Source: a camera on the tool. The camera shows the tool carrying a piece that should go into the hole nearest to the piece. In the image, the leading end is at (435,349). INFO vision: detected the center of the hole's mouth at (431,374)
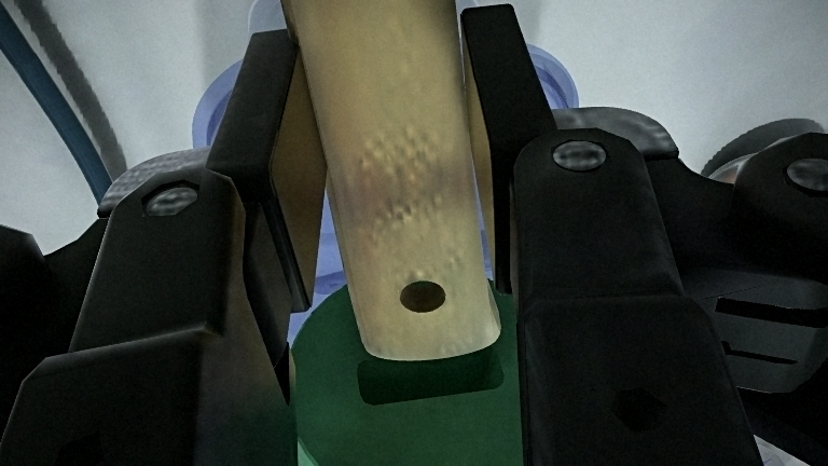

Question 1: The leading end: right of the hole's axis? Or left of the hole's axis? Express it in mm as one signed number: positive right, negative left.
0.0

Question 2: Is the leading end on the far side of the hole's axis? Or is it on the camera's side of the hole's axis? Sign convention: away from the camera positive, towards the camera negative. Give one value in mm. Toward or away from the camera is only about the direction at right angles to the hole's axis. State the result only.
0.6

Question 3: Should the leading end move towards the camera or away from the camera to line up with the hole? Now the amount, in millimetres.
towards, 0.6 mm
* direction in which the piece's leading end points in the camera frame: [0.13, 0.74, 0.66]

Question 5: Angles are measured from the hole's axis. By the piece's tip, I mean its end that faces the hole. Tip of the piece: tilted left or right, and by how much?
Right by 12°

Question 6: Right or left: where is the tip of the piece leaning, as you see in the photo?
right

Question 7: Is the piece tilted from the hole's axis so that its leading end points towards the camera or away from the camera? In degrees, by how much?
towards, 5°
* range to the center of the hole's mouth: 15.4 cm
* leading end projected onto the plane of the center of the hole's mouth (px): (431,372)
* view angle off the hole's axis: 32°
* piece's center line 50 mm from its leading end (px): (400,144)
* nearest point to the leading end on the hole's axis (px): (434,351)

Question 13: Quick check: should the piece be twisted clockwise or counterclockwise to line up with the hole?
counterclockwise
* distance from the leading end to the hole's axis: 0.6 mm
